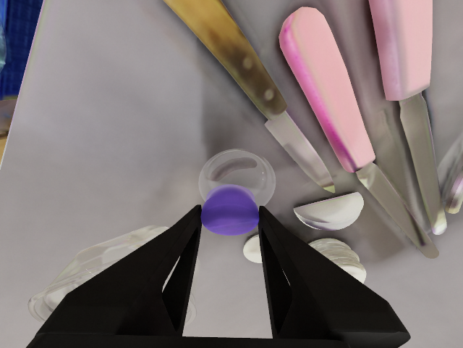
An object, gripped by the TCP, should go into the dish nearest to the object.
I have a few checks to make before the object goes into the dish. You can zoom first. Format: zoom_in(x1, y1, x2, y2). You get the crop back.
zoom_in(150, 80, 310, 240)
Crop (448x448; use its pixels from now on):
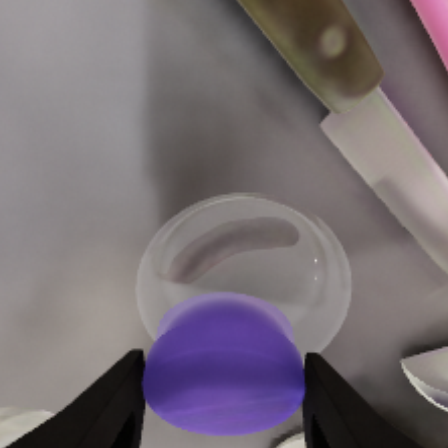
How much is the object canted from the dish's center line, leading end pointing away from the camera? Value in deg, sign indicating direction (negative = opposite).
-17
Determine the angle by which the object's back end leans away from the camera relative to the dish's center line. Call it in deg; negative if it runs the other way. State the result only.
17
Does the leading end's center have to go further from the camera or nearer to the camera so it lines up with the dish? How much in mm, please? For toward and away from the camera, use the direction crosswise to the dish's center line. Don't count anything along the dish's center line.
10 mm nearer
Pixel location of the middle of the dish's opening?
[243, 296]
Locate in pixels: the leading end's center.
[225, 338]
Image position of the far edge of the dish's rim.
[246, 376]
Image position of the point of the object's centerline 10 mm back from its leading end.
[224, 369]
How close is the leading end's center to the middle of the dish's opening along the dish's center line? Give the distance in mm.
6 mm
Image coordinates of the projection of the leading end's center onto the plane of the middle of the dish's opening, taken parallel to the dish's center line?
[224, 325]
